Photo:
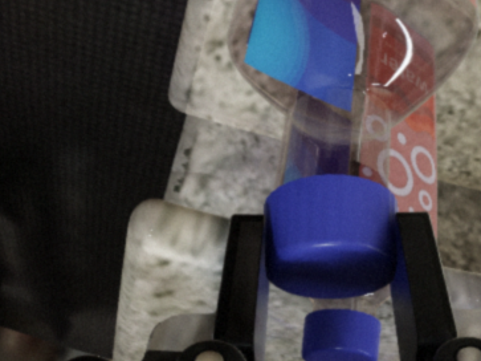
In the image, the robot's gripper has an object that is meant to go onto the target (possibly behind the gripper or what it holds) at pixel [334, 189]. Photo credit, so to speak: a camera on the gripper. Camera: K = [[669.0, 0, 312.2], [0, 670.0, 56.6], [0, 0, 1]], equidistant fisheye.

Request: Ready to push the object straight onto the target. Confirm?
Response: No. Tilt the object's rear end 6° to the left, pivoting on its leading end. Then push it straight on.
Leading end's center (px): (330, 210)
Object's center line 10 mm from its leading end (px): (331, 248)
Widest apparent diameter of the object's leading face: 134 px
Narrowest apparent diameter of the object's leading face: 65 px
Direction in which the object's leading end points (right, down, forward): [0.00, -0.74, 0.67]
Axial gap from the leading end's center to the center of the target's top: 5.7 mm
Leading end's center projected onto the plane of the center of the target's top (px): (333, 189)
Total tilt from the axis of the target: 6°
